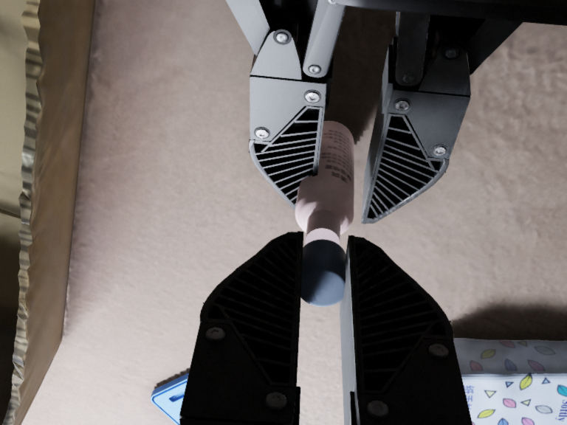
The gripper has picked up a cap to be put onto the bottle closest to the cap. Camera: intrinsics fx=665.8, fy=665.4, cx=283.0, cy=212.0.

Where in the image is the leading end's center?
(322, 257)

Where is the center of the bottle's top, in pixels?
(322, 242)

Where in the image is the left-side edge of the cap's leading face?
(297, 256)

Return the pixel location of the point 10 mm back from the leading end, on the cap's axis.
(322, 277)

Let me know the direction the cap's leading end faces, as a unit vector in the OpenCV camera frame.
[0.05, -0.54, 0.84]

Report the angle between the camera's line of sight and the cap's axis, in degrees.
36 deg

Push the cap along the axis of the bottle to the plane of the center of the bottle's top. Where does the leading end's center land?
(323, 233)

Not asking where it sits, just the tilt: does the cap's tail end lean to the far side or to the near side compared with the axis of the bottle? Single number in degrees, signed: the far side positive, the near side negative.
-1

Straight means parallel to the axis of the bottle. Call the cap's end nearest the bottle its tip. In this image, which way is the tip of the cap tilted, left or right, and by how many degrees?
Left, 2 degrees

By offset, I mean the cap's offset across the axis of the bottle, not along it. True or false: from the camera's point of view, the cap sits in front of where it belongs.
True

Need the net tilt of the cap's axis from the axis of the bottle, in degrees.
2 deg
